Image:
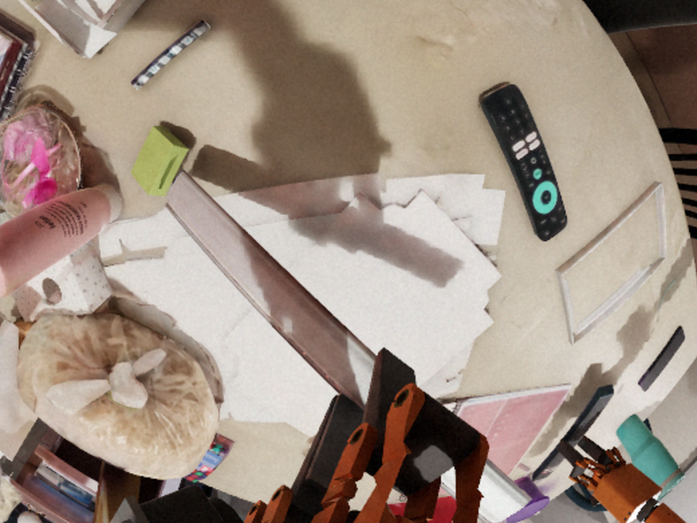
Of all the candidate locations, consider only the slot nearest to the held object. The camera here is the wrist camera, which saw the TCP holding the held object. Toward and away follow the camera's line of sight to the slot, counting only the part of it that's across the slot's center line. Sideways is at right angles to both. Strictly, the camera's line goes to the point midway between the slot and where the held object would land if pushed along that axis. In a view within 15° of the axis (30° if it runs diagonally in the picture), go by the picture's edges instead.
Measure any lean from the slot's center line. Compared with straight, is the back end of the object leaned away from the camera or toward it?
Toward the camera
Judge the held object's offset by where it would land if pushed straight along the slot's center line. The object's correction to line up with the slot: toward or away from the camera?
Away
